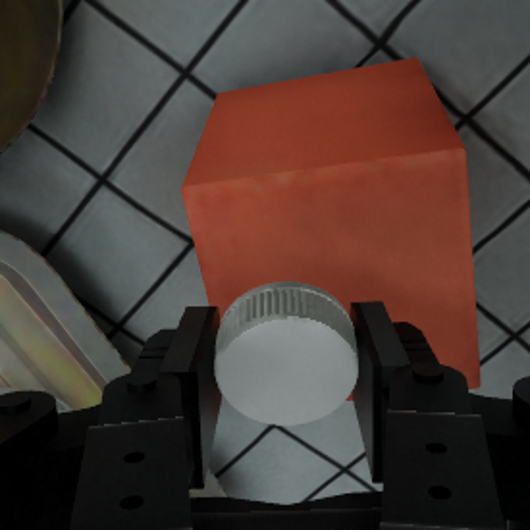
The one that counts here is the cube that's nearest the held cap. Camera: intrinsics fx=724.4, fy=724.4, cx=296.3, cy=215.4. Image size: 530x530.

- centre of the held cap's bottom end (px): (286, 337)
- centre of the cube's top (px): (341, 294)
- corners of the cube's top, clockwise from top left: (177, 184), (472, 147), (481, 390), (235, 413)
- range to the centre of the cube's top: 18.0 cm
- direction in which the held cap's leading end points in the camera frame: [-0.03, -0.48, 0.88]
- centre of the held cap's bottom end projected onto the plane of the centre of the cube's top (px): (289, 277)
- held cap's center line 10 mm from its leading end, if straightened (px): (284, 367)

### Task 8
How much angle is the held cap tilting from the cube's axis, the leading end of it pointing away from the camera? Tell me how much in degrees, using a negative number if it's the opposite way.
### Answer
0

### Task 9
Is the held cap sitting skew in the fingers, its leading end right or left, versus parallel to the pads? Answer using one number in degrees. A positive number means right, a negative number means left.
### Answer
0

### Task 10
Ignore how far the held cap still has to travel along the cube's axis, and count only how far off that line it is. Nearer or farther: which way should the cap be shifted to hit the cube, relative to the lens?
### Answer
Farther

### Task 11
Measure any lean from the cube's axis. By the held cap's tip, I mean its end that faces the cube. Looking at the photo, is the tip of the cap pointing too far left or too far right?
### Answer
It's pointing too far left.
